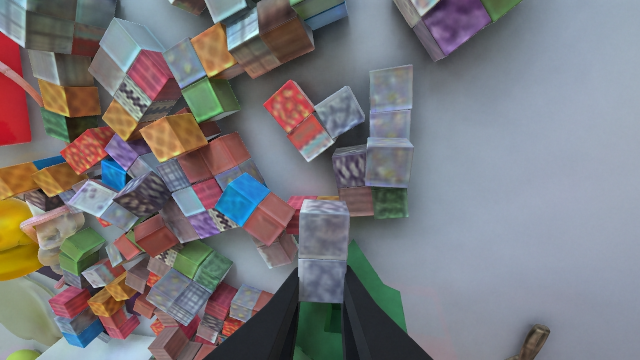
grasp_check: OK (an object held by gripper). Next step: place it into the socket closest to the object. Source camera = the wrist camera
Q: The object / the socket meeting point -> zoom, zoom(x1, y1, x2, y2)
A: zoom(220, 130, 450, 360)
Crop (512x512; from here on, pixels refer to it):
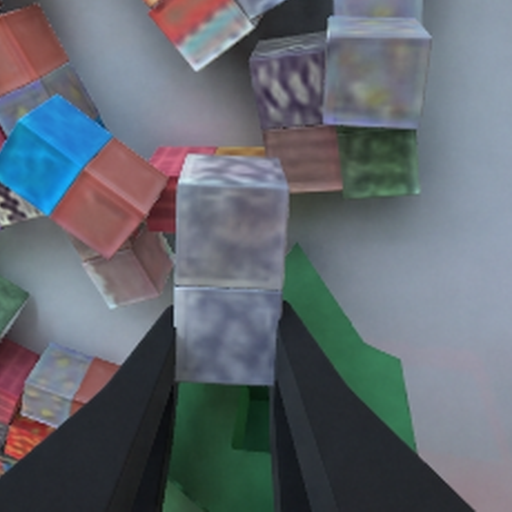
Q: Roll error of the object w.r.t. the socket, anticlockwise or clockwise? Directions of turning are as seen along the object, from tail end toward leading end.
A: anticlockwise
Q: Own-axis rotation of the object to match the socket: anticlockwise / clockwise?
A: clockwise
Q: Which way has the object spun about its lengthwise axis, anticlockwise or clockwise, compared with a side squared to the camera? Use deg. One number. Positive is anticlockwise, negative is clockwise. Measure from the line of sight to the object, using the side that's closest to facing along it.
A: +1
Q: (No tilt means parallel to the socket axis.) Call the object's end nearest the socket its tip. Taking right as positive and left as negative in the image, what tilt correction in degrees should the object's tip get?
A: 9°
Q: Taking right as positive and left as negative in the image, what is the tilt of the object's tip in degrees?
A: -9°
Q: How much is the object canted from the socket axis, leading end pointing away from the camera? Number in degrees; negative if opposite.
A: -10
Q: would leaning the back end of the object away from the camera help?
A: no
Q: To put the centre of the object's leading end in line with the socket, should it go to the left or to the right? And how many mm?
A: right, 12 mm
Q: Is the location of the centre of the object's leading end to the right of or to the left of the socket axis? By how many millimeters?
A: left, 12 mm
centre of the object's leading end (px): [224, 351]
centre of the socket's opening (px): [285, 406]
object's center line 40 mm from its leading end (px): [233, 169]
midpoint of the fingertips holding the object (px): [226, 325]
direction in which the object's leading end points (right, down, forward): [-0.04, 0.98, 0.18]
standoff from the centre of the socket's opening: 19 mm
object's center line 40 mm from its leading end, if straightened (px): [201, 185]
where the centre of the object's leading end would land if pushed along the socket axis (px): [234, 416]
